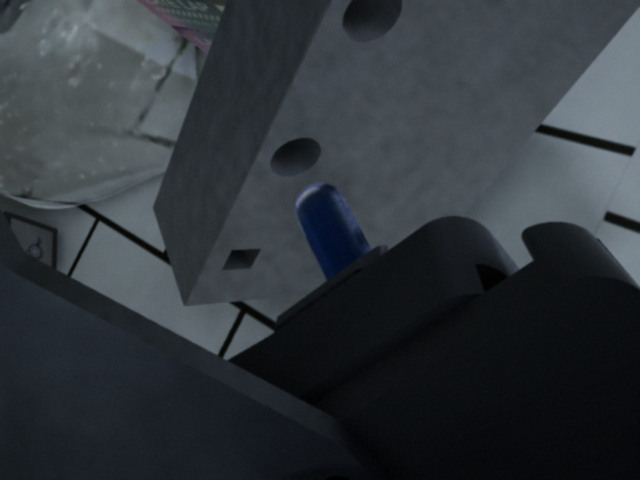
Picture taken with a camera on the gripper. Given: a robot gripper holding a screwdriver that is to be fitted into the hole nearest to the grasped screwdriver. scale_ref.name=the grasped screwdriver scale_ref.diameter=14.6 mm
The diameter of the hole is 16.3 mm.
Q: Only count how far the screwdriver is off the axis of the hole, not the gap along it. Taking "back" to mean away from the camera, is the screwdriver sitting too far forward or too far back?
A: too far forward

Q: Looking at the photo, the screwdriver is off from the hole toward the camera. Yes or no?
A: Yes
